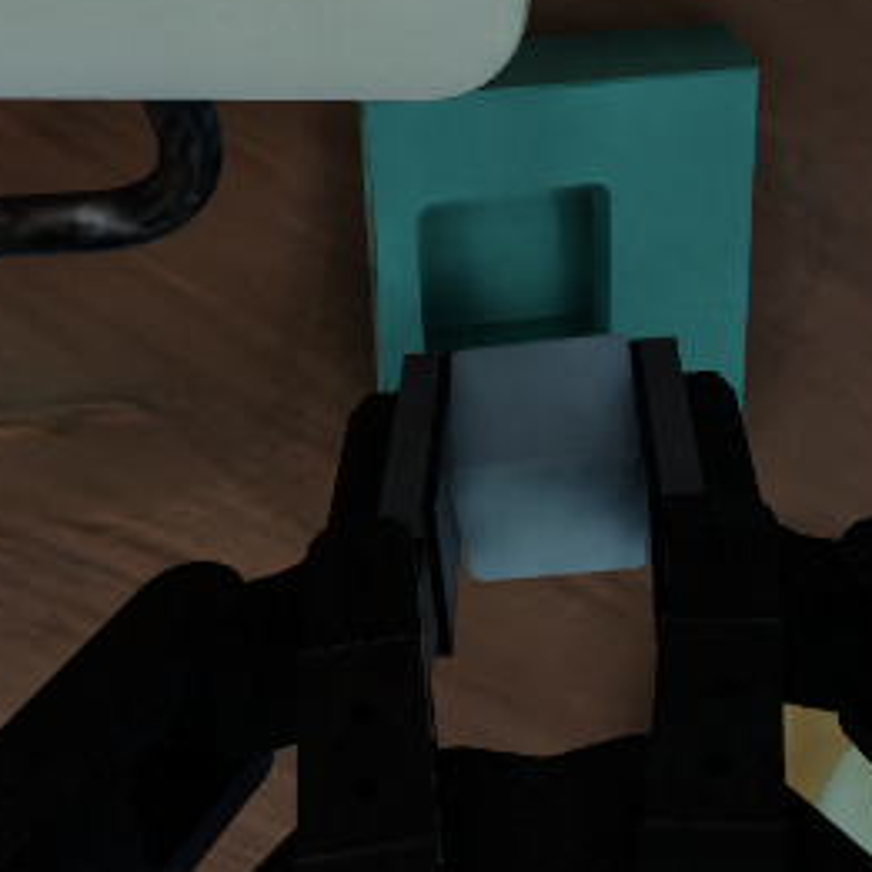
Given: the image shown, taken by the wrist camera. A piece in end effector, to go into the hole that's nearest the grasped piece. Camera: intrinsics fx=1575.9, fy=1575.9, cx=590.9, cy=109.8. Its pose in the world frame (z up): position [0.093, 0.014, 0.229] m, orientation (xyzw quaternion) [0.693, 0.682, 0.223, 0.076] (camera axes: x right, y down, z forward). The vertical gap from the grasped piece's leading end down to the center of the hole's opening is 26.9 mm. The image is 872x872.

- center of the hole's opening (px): x=516, y=280
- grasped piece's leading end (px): x=544, y=395
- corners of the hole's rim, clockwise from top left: x=415, y=201, x=611, y=182, x=610, y=354, x=424, y=376
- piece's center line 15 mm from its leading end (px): x=546, y=483
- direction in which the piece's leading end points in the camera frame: [-0.05, -0.64, 0.76]
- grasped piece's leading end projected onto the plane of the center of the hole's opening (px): x=513, y=297
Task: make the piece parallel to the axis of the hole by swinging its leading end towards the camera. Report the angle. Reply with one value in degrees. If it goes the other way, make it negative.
-13
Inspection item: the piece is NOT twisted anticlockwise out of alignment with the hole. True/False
False
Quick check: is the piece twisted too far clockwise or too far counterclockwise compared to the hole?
counterclockwise
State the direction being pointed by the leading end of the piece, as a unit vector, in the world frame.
[-0.27, 0.14, -0.95]
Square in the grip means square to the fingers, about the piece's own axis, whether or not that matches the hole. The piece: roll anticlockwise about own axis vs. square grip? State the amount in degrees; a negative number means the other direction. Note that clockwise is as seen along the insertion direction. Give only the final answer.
1
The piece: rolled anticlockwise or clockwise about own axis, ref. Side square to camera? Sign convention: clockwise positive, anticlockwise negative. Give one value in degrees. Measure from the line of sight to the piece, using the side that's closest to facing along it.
-4
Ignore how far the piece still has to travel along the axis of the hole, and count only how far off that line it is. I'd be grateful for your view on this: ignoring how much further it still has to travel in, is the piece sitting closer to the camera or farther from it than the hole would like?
farther
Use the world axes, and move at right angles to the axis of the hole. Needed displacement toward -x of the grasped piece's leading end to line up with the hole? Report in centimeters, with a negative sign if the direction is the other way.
0.30
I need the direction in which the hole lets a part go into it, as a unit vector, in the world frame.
[0.00, 0.00, -1.00]
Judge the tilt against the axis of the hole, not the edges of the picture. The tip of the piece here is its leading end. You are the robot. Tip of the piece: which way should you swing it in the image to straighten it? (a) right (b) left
b
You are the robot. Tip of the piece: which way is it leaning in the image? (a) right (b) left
a
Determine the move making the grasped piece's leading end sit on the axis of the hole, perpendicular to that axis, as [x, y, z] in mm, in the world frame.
[-3.0, 0.5, 0.0]
